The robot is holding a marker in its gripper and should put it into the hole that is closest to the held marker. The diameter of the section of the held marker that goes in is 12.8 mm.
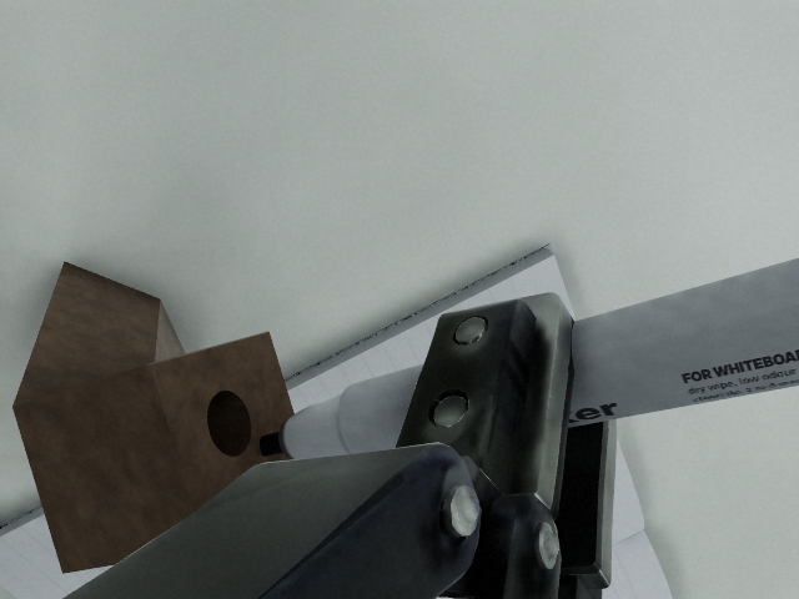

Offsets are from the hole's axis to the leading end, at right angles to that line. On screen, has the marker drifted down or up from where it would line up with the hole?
Down
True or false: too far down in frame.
True
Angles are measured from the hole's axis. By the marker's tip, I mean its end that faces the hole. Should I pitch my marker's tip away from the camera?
No.
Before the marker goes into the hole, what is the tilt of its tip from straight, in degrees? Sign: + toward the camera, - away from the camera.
-6.3°
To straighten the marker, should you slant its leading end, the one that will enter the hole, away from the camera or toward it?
toward
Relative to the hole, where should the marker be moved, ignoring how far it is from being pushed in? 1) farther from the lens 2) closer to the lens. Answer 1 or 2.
2
